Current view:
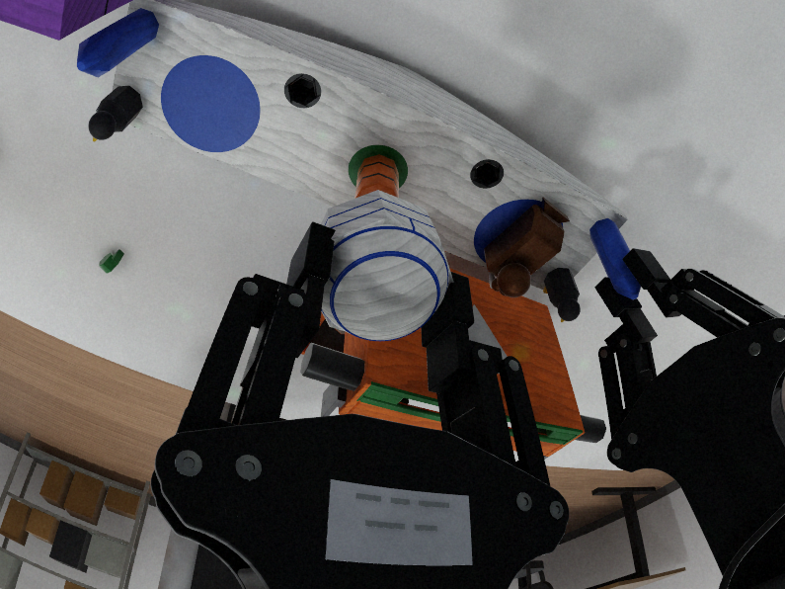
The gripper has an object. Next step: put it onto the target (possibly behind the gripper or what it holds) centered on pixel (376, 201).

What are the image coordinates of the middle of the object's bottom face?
(374, 250)
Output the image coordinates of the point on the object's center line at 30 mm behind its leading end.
(388, 309)
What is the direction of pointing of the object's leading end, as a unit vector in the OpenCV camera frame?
[-0.12, -0.44, 0.89]
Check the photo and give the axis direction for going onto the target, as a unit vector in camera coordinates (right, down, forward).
[0.03, -0.61, 0.79]
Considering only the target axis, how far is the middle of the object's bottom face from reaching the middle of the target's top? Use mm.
30 mm
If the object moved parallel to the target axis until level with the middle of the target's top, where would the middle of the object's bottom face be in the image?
(377, 194)
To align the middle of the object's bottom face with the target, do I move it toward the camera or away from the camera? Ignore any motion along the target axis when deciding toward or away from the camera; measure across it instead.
Away
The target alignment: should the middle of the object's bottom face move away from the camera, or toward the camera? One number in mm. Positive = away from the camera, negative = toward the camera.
3
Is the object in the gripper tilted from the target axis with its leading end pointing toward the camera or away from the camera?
Away
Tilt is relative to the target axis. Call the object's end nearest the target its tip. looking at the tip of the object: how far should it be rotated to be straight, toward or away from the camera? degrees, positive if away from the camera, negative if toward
-12°
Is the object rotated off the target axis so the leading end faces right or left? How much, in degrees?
Left, 8°
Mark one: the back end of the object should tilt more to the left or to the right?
left
